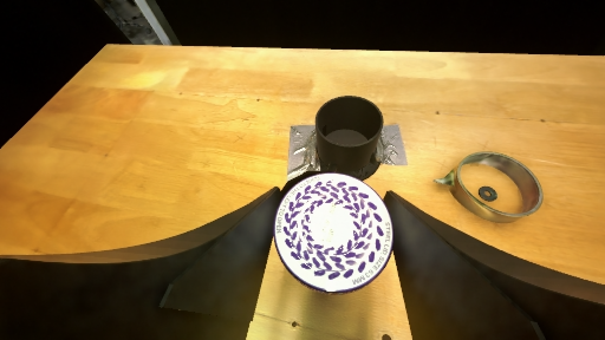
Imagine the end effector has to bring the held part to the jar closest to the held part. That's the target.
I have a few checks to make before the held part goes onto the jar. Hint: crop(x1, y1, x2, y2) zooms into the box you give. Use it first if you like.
crop(210, 50, 500, 340)
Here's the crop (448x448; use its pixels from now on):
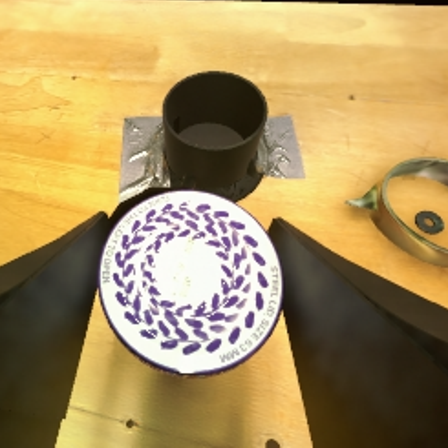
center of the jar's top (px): (167, 249)

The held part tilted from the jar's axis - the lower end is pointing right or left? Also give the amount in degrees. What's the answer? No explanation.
left, 0.4 degrees

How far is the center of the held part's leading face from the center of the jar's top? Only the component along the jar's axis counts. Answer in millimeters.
Unclear at this size: probably 1 to 16 mm. A closer look would help.
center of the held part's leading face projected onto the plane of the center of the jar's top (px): (186, 279)
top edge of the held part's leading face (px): (182, 197)

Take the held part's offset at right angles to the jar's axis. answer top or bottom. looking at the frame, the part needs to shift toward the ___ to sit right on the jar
top
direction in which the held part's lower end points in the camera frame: [0.10, 0.50, 0.86]
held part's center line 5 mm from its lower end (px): (187, 272)
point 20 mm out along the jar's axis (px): (165, 233)
